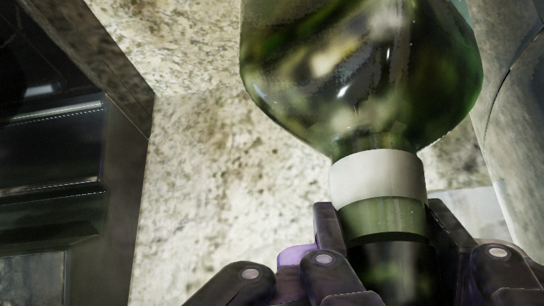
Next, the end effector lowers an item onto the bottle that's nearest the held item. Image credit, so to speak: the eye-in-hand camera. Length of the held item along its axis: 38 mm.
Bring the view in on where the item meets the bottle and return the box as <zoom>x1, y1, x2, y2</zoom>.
<zoom>290, 126, 470, 306</zoom>
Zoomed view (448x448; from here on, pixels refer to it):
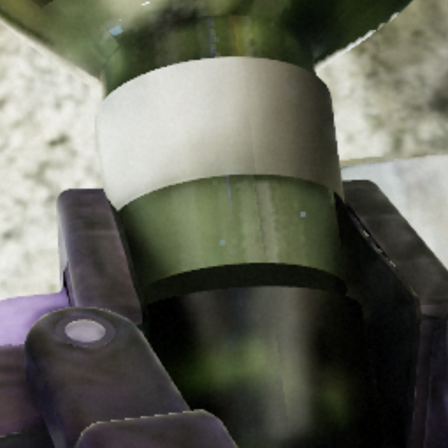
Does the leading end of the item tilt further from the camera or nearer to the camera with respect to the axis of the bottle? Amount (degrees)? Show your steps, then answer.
If it were straight, the item would be seen about 73° from end-on
It's seen about 75° from end-on
Its tail end leans 75 - 73 = 2° further from the camera, so its leading end points nearer to the camera
Answer: Nearer, 2°
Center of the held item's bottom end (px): x=236, y=322
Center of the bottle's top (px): x=235, y=301
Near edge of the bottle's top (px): x=230, y=263
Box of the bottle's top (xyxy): [126, 262, 348, 334]
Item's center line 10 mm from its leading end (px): x=246, y=404
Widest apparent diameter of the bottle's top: 223 px
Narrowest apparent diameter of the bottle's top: 70 px
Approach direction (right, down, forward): [-0.01, -0.87, 0.49]
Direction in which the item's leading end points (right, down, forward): [-0.02, -0.89, 0.45]
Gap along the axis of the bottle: 2.6 mm
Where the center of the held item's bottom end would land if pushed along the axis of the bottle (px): x=233, y=302
